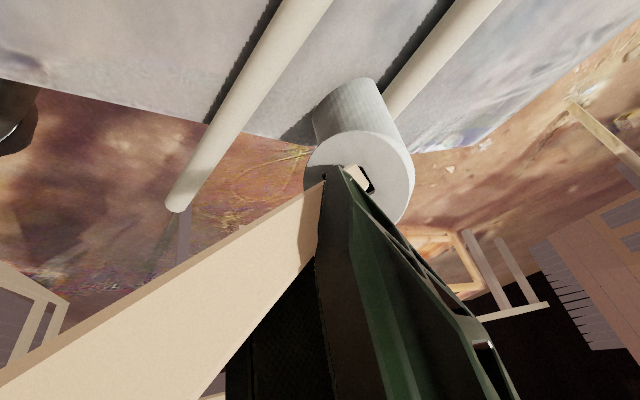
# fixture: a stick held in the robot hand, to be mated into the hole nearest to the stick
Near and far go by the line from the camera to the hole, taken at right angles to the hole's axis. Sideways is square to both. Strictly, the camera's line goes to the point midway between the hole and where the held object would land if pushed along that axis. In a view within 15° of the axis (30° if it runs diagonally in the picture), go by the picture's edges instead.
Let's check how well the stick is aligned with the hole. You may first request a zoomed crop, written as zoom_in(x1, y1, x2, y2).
zoom_in(260, 120, 380, 240)
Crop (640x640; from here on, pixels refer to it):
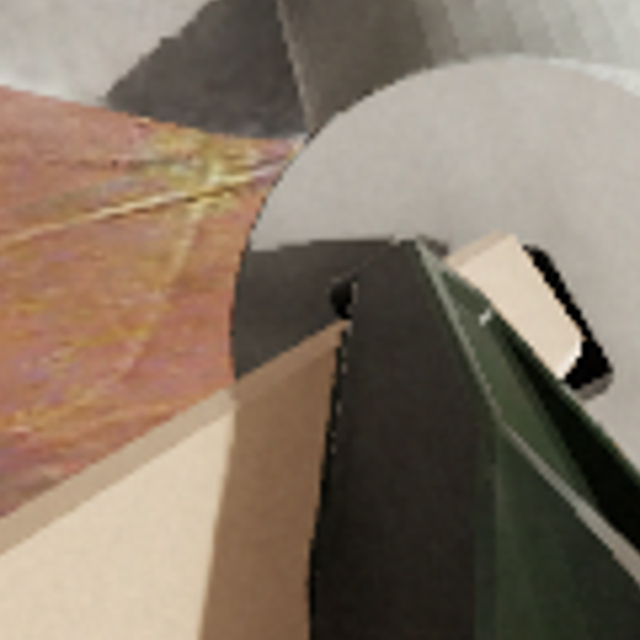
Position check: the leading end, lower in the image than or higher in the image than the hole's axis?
higher
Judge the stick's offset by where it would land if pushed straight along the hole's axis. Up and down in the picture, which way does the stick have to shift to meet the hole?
Down
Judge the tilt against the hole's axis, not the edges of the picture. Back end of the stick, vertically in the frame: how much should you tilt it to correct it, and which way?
4°, up
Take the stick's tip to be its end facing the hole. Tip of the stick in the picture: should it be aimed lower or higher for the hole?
lower
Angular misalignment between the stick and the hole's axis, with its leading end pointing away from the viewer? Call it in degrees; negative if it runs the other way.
0
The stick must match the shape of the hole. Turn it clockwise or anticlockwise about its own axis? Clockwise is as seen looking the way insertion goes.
clockwise
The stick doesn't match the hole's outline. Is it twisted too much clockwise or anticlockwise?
anticlockwise
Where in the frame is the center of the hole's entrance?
(492, 359)
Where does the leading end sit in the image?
(470, 337)
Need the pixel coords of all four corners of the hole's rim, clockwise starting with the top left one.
(371, 336), (538, 237), (621, 384), (449, 474)
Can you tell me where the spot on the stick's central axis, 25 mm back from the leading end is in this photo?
(366, 424)
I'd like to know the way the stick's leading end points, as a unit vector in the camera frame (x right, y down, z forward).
[0.34, -0.26, 0.90]
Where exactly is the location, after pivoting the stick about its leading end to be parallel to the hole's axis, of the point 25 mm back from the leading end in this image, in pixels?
(348, 401)
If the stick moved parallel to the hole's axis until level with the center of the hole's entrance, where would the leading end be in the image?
(480, 332)
